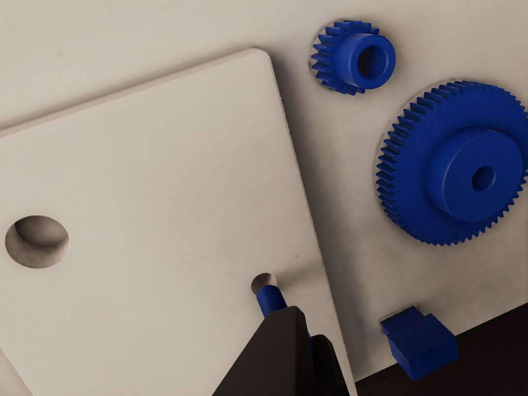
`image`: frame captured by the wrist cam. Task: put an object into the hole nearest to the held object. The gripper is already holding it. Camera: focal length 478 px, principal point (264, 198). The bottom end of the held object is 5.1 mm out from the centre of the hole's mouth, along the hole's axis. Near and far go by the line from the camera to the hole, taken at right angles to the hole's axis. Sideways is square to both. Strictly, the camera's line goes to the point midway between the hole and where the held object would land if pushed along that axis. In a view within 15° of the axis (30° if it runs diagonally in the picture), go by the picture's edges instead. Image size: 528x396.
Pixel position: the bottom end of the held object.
(268, 294)

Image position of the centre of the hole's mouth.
(264, 284)

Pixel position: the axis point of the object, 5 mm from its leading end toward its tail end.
(272, 303)

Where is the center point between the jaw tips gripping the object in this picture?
(294, 324)

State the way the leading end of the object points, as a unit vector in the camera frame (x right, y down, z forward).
[-0.25, -0.41, 0.88]

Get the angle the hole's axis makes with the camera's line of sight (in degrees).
35

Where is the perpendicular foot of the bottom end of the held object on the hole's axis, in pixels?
(268, 292)

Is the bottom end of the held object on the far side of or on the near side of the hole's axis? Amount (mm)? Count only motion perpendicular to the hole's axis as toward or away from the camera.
0.5 mm to the far side

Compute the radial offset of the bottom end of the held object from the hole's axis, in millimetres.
0.6
